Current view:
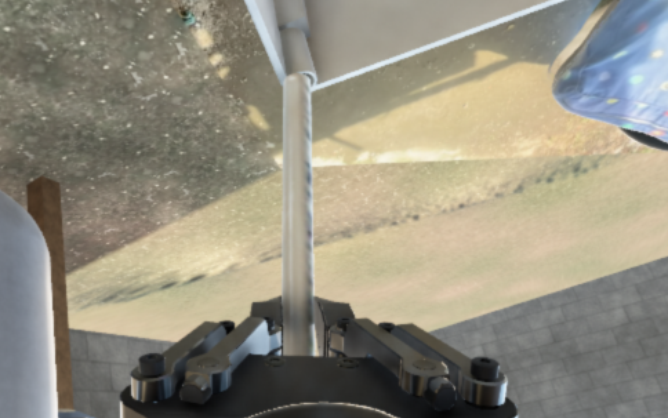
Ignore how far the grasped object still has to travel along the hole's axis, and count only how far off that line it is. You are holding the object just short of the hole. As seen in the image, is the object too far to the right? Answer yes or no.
No
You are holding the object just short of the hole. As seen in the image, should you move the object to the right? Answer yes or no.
Yes
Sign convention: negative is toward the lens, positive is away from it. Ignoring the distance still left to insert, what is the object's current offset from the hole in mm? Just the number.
-6
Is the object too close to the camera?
Yes.
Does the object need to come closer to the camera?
No.
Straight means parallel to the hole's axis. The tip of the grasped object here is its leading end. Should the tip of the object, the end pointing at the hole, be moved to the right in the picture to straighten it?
No
